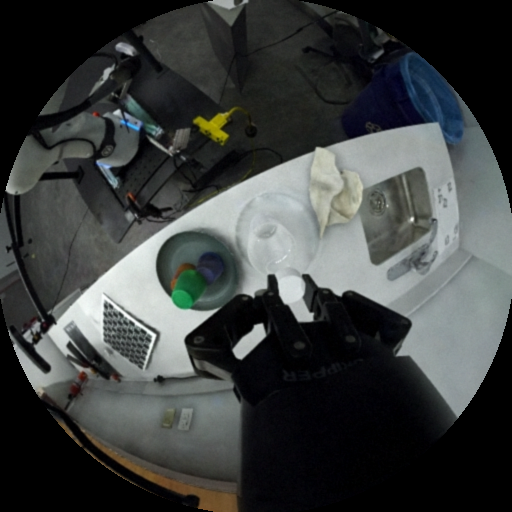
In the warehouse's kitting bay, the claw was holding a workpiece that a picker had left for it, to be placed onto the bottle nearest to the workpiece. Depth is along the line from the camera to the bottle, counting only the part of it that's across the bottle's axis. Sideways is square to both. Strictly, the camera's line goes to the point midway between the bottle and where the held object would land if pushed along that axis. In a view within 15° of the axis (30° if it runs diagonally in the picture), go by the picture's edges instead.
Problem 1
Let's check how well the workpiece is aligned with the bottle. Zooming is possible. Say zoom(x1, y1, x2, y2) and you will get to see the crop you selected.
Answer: zoom(230, 220, 330, 320)
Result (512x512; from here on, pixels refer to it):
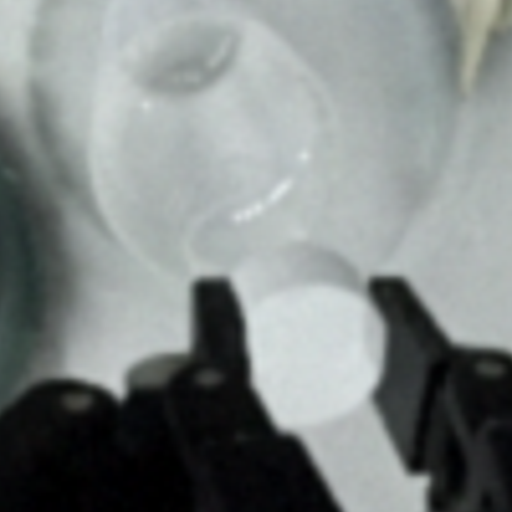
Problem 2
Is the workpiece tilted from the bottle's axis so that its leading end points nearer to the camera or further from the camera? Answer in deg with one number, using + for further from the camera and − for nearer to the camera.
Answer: -1
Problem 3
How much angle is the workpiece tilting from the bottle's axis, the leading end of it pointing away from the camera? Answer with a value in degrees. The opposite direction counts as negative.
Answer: -1
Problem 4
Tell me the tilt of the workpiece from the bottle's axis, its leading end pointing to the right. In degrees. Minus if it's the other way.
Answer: 1
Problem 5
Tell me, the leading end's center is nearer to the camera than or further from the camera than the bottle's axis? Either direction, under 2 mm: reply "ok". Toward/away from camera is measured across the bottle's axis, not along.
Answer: Further
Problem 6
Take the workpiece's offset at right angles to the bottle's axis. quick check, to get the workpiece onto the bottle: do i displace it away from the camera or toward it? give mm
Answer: toward the camera, 4 mm
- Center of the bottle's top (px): (239, 225)
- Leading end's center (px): (292, 312)
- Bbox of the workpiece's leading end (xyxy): [216, 242, 367, 376]
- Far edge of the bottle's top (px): (260, 286)
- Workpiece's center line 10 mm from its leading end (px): (301, 338)
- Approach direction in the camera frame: [-0.01, -0.33, 0.94]
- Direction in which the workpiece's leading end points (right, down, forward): [-0.01, -0.35, 0.94]
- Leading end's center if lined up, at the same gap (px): (263, 301)
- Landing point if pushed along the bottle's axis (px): (264, 235)
